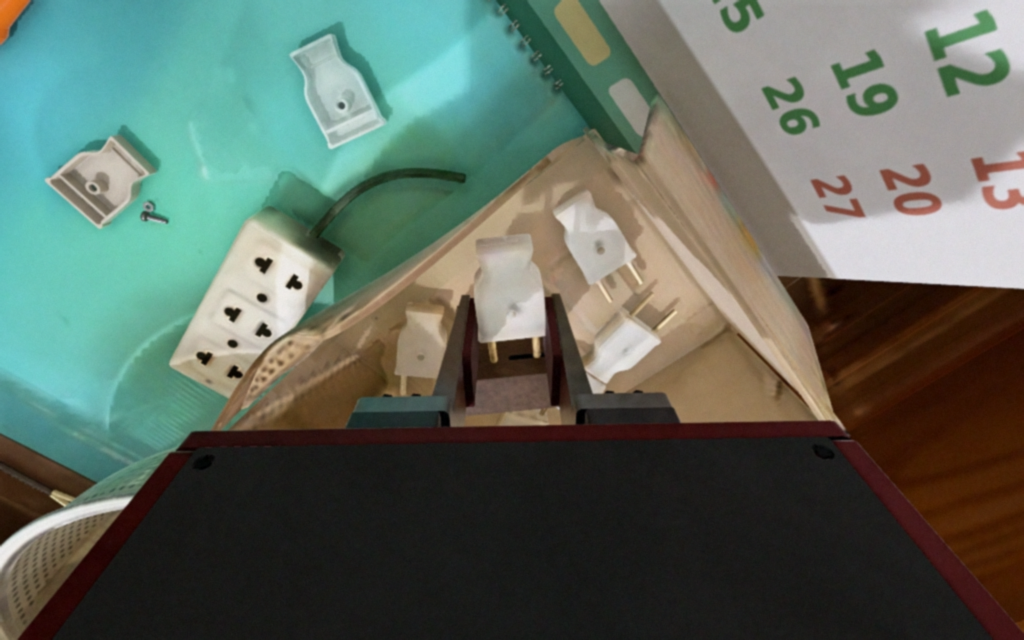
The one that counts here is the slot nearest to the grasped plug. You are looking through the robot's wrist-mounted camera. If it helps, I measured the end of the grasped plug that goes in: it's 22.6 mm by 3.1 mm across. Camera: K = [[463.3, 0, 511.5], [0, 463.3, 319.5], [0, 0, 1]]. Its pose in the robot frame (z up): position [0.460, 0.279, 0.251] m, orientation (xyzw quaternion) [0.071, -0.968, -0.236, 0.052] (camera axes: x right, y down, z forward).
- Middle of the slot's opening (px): (533, 355)
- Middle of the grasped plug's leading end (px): (515, 358)
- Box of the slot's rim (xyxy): [507, 351, 559, 360]
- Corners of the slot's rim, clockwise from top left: (507, 355), (558, 351), (559, 355), (508, 360)
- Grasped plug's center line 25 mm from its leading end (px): (510, 316)
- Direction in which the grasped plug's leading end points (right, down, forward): [0.08, 0.74, 0.66]
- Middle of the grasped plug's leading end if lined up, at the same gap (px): (533, 352)
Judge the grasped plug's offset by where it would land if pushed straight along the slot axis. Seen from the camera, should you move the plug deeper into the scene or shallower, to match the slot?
Deeper
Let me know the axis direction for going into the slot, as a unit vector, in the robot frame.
[-0.25, 0.97, 0.00]
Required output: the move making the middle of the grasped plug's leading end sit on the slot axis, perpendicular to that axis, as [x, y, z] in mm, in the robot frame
[-8.1, -2.0, -3.3]
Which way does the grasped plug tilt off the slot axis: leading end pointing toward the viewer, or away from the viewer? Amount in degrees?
Away, 14°
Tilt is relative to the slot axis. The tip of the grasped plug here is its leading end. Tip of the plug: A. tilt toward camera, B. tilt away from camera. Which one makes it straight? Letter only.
A
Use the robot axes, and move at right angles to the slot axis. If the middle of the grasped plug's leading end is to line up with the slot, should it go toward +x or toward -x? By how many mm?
-x, 8.1 mm
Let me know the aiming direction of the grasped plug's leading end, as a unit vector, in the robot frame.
[-0.26, 0.94, -0.23]
